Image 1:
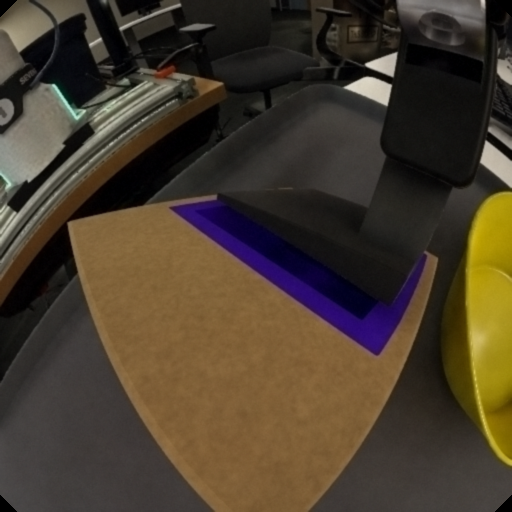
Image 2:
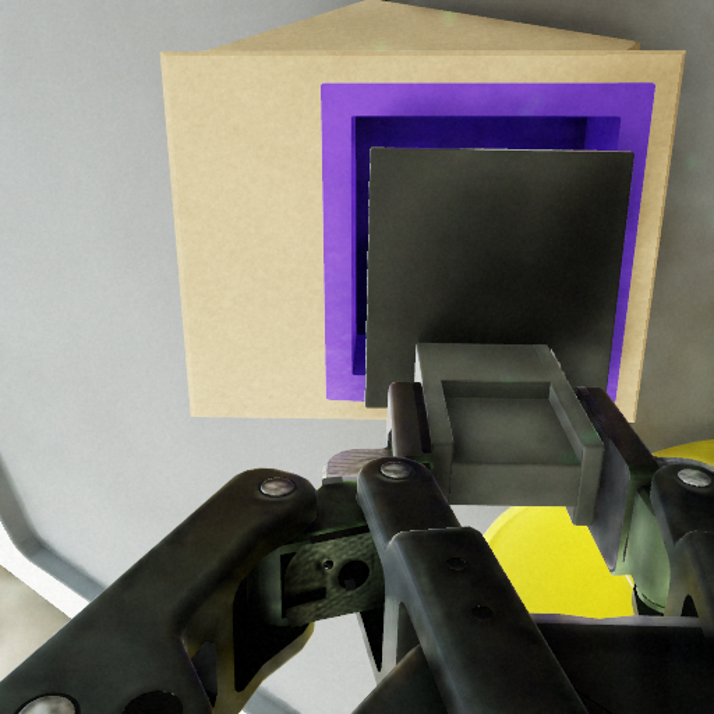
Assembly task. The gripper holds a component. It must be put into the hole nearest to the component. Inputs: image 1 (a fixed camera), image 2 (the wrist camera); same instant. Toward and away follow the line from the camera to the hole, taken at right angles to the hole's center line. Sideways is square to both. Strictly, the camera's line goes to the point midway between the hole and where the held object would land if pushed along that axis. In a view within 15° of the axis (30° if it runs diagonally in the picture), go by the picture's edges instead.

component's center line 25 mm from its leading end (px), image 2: (507, 316)
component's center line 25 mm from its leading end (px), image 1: (359, 157)
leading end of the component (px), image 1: (336, 226)
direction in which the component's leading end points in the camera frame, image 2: [0.01, -0.39, 0.92]
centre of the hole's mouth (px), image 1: (317, 231)
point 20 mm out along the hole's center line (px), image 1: (332, 177)
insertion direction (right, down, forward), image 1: [-0.16, 0.85, 0.50]
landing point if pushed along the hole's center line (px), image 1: (332, 236)
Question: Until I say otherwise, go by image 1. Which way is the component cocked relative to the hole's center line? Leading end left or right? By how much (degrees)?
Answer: 2° left
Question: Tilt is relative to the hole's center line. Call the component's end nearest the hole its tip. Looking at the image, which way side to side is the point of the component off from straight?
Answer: Left
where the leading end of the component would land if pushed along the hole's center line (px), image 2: (487, 275)
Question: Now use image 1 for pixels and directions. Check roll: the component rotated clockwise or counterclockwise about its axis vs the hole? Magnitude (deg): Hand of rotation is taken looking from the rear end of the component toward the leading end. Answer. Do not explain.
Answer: 1° clockwise
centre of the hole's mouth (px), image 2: (477, 255)
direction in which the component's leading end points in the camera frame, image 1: [-0.20, 0.84, 0.50]
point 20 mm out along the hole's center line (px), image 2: (487, 277)
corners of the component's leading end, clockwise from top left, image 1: (215, 199), (311, 192), (423, 251), (389, 308)
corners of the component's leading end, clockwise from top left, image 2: (370, 146), (631, 150), (595, 398), (365, 394)
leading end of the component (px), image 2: (489, 280)
